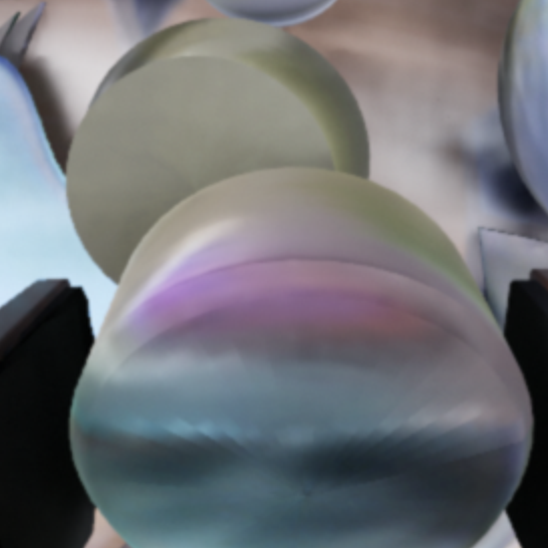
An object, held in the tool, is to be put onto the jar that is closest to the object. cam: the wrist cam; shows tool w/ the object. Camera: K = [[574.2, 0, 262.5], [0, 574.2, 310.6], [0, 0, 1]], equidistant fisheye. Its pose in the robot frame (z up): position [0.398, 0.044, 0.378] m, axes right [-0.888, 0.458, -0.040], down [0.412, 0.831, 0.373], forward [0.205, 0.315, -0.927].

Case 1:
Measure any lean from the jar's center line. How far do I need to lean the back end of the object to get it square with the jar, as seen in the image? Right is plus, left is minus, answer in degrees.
-2.5°

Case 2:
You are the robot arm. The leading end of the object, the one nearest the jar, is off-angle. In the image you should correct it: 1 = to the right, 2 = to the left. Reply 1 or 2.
1

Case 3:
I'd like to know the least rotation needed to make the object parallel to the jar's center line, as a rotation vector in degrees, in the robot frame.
[9, -4, 0]

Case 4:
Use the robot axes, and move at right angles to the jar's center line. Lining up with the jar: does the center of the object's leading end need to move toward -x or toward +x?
+x

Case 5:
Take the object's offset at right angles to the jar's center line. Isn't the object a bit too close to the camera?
No

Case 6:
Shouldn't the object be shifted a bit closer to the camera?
Yes

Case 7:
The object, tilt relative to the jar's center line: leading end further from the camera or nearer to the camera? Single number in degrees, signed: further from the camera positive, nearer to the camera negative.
-9.5

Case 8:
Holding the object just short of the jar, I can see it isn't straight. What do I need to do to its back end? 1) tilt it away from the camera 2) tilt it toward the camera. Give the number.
2

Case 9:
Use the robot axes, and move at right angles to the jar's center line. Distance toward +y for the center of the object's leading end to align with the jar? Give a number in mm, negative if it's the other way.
-22.7

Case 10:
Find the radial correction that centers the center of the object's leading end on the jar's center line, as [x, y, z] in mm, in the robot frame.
[4.1, -22.7, 0.0]
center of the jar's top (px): (197, 190)
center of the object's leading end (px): (298, 355)
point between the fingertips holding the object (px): (302, 382)
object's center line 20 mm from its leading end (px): (301, 475)
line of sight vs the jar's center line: 13.2°
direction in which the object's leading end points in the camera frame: [0.03, -0.53, 0.85]

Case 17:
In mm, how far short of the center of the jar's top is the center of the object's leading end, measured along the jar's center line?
Can't tell exactly when looking along the axis: probably 10 to 21 mm. A side view would help.
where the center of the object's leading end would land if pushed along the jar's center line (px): (297, 314)
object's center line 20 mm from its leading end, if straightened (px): (301, 449)
